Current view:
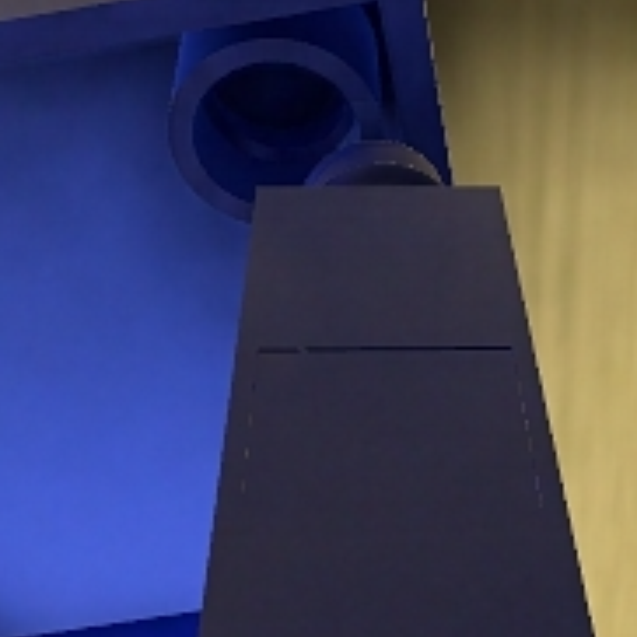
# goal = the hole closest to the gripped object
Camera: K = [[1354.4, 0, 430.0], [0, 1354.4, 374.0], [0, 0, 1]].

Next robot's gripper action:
Tilt the gripped object's rear end 6.5° farther from the camera, pivoting on its leading end. Move the gripped object 14 mm left and 3 mm closer to the camera. Then push it straight in.
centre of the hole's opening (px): (276, 137)
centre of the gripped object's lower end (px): (375, 202)
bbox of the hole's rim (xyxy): [193, 62, 358, 206]
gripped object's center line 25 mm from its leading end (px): (378, 290)
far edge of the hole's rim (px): (278, 208)
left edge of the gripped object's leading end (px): (302, 202)
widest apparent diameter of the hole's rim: 167 px
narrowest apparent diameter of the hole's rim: 144 px
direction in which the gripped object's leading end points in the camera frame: [-0.05, -0.55, 0.83]
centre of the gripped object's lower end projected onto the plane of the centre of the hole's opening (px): (372, 154)
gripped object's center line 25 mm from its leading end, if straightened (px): (381, 309)
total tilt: 6.6°
